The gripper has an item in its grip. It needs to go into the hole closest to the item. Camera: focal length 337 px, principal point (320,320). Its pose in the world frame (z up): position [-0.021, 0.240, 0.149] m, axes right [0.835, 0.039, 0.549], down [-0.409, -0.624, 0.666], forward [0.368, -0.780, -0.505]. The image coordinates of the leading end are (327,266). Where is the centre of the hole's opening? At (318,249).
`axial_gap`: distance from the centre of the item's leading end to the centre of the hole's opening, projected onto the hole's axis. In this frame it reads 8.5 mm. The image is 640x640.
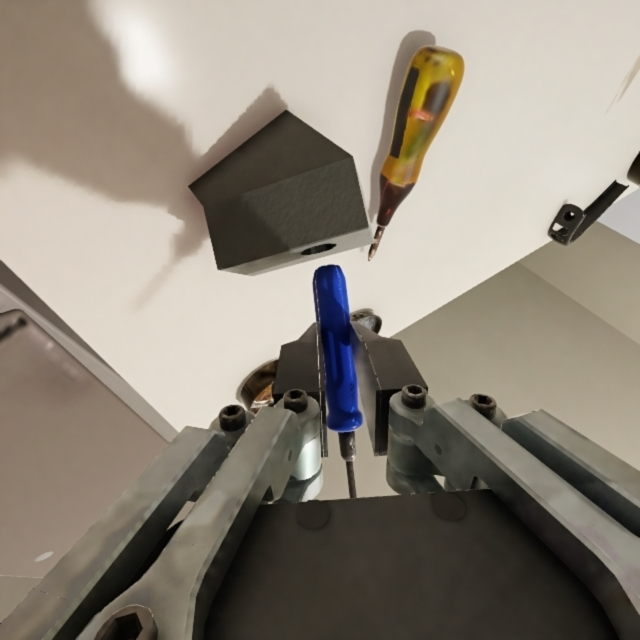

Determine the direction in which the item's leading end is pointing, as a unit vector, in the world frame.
[0.35, 0.53, -0.77]
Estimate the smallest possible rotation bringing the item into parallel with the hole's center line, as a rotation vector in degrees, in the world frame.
[3, 6, 6]
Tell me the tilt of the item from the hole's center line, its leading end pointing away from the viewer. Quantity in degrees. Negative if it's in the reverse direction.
6
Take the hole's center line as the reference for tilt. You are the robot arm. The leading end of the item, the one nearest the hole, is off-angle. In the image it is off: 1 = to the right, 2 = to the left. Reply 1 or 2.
1
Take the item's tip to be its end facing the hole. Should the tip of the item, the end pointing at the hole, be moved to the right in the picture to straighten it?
No
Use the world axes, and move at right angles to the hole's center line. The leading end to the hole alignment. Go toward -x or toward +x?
-x
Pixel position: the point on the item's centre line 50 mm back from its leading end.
(340,386)
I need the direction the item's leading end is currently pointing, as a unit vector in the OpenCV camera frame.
[-0.11, -0.99, 0.10]
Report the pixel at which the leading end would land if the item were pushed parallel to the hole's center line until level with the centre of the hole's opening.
(323,247)
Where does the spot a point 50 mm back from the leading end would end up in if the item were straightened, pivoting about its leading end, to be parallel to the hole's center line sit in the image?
(353,381)
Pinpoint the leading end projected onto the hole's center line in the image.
(322,268)
